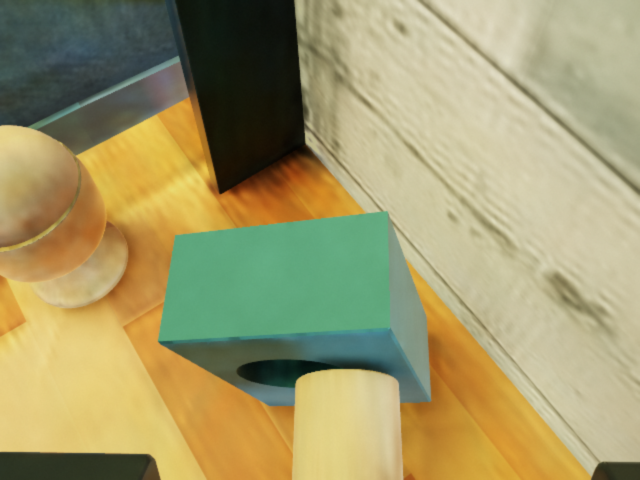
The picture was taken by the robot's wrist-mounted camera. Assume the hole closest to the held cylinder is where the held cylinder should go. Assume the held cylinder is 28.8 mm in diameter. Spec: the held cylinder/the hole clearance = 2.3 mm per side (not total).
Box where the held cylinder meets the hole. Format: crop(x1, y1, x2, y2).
crop(180, 140, 520, 480)
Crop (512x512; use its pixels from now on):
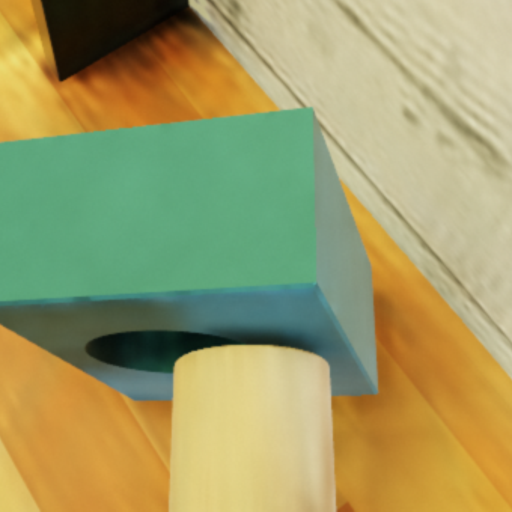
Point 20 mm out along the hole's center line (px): [165, 462]
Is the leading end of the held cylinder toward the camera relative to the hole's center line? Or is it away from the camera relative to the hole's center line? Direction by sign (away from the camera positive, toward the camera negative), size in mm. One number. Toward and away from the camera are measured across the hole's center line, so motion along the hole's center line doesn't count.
-6
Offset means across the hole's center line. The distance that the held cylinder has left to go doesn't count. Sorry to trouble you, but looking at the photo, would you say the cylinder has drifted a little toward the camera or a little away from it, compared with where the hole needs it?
toward
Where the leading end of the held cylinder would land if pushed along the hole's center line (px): [251, 348]
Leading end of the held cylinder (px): [251, 364]
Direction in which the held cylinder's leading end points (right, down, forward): [0.02, -0.88, 0.47]
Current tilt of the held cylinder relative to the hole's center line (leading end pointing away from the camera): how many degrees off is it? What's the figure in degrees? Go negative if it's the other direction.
1
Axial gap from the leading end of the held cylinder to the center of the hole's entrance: 3 mm
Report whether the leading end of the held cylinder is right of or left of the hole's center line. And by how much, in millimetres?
15 mm right
